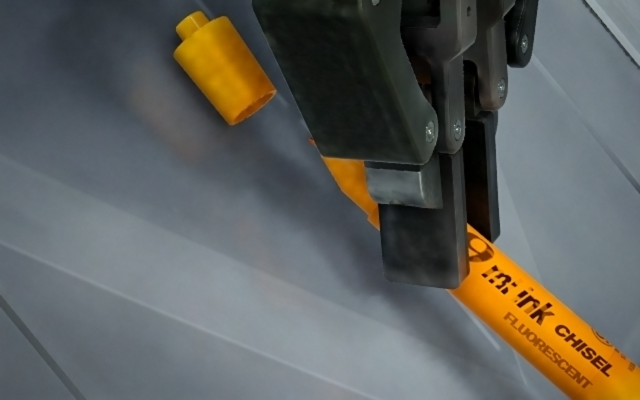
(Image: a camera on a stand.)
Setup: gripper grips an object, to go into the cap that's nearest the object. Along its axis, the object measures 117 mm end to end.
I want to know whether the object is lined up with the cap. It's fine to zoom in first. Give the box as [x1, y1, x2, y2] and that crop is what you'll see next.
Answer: [190, 30, 410, 250]
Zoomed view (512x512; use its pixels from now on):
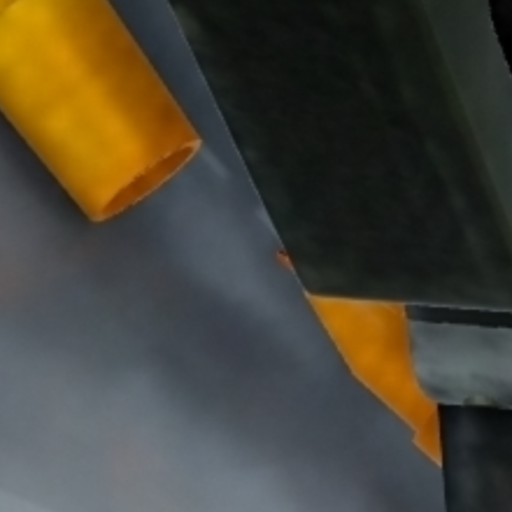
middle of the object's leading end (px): (286, 244)
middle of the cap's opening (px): (147, 181)
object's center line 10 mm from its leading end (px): (351, 300)
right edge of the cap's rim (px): (194, 146)
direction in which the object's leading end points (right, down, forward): [-0.75, -0.65, 0.09]
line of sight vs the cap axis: 81°
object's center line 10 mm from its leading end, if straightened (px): (337, 312)

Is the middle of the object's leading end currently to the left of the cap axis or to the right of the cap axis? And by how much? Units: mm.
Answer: right, 8.7 mm

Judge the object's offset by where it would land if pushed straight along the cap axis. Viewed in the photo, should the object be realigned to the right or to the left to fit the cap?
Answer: Left

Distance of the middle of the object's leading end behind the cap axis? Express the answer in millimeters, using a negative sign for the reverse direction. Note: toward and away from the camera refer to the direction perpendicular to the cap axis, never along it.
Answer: -1.5

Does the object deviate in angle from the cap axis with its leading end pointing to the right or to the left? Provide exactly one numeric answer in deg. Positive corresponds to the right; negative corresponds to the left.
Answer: -12
